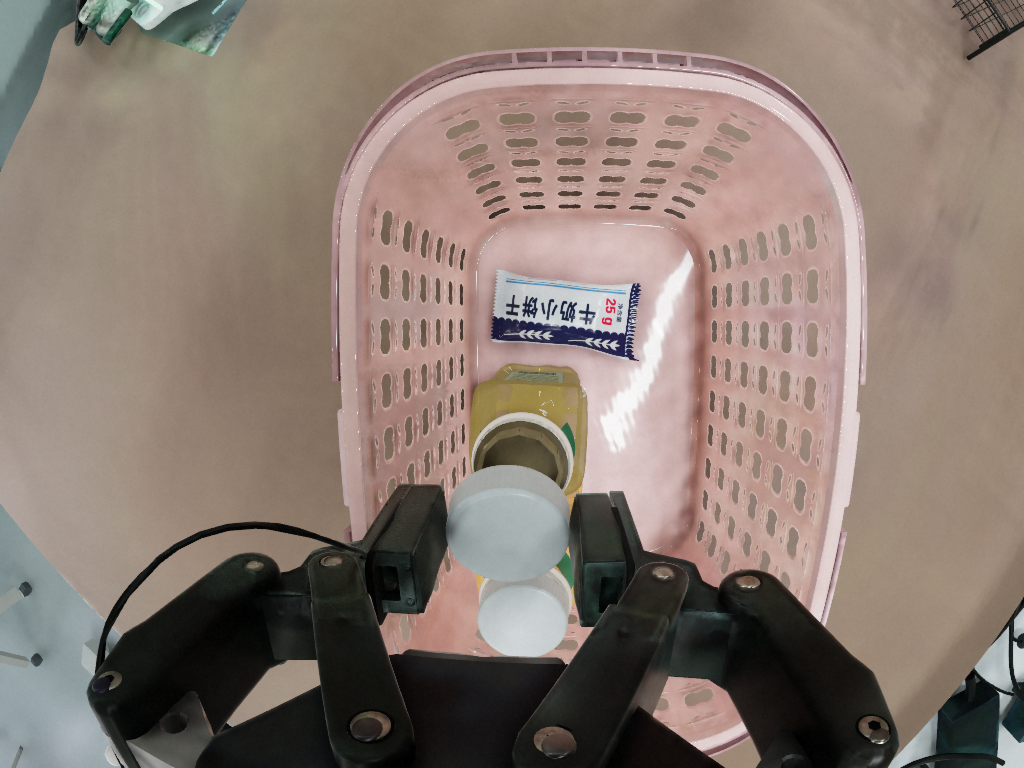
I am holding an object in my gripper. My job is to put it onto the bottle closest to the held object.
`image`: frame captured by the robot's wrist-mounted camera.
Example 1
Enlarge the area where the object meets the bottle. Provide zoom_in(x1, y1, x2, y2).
zoom_in(380, 350, 630, 600)
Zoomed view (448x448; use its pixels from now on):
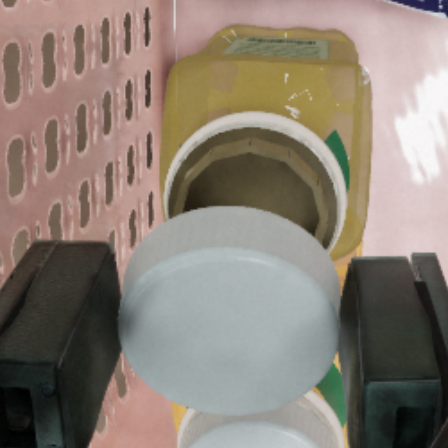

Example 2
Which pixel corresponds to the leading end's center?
(231, 294)

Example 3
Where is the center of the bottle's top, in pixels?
(249, 222)

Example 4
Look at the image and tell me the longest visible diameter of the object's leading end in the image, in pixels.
216 px

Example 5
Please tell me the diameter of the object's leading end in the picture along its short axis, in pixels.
167 px

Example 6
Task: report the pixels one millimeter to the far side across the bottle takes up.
4.5

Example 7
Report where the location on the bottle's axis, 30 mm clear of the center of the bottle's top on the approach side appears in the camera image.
(235, 269)

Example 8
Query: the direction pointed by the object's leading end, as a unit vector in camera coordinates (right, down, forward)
[0.05, -0.42, 0.91]

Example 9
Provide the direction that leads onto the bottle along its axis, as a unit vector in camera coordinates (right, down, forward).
[0.09, -0.12, 0.99]

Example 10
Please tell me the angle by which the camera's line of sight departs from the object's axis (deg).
39°

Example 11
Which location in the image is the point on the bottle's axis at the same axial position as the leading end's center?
(233, 277)

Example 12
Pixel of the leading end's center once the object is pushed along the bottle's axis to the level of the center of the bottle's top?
(247, 237)

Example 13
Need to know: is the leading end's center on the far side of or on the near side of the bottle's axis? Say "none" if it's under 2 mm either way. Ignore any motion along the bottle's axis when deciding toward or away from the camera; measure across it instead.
far side

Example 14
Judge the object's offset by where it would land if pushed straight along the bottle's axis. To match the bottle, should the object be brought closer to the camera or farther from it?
Closer

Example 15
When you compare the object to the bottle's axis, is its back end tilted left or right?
right

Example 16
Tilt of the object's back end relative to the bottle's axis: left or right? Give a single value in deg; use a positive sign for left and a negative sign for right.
-7

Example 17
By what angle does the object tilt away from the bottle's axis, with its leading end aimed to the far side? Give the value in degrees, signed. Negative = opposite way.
-17

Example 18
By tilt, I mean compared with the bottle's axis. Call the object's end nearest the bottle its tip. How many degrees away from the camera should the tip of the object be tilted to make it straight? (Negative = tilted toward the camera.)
17°

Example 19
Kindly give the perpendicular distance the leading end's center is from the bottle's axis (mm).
3 mm
